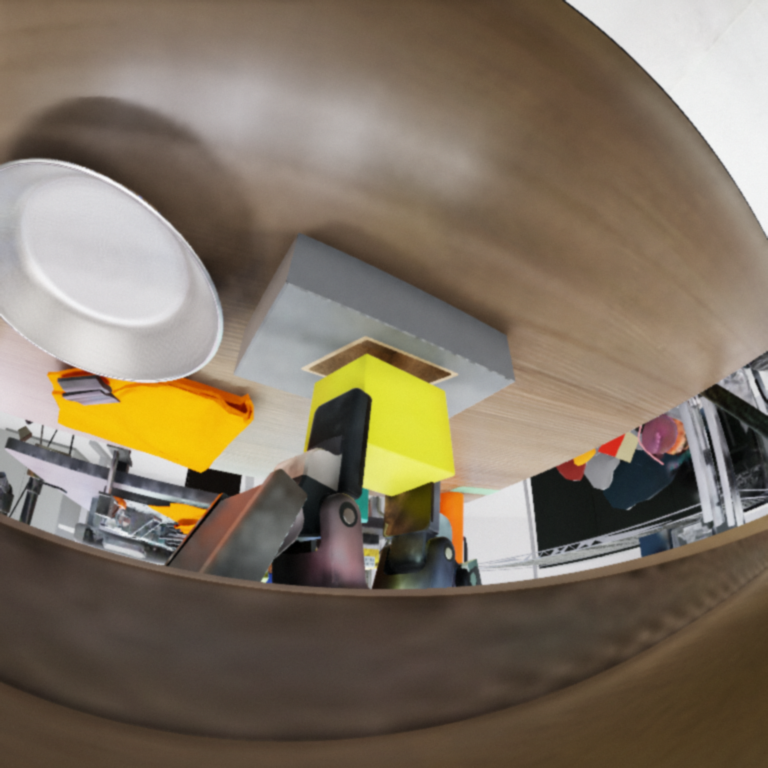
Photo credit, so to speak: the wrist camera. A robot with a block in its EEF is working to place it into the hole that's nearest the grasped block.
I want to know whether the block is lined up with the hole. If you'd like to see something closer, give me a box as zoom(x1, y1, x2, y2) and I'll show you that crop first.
zoom(220, 290, 460, 530)
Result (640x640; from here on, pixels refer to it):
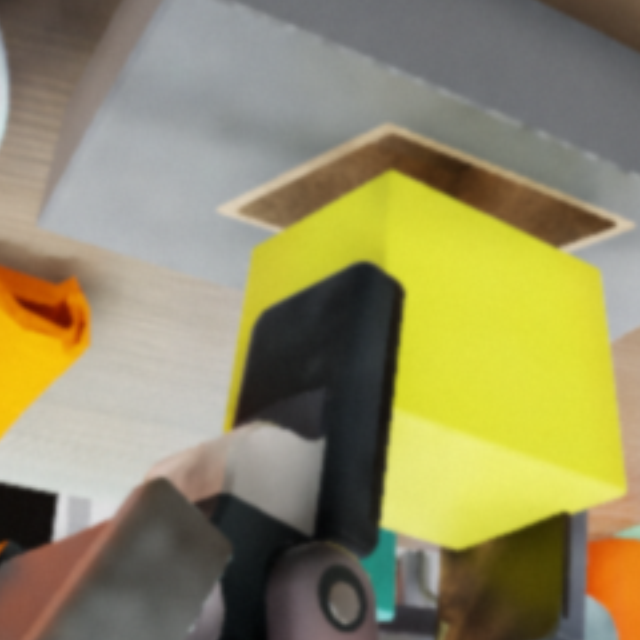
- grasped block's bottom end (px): [427, 258]
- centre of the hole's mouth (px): [427, 217]
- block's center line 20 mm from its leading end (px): [426, 363]
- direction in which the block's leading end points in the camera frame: [0.01, -0.73, 0.68]
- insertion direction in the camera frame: [0.01, -0.86, 0.51]
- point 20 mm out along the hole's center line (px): [424, 329]
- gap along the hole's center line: 9 mm
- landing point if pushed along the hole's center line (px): [428, 209]
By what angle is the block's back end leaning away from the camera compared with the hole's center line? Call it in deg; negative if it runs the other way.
-12
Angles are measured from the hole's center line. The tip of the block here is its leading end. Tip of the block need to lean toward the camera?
Yes
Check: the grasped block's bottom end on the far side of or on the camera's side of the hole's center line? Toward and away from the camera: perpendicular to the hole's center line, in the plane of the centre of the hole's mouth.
camera's side
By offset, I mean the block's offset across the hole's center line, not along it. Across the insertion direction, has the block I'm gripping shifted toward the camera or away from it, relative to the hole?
It has shifted toward the camera.
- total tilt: 12°
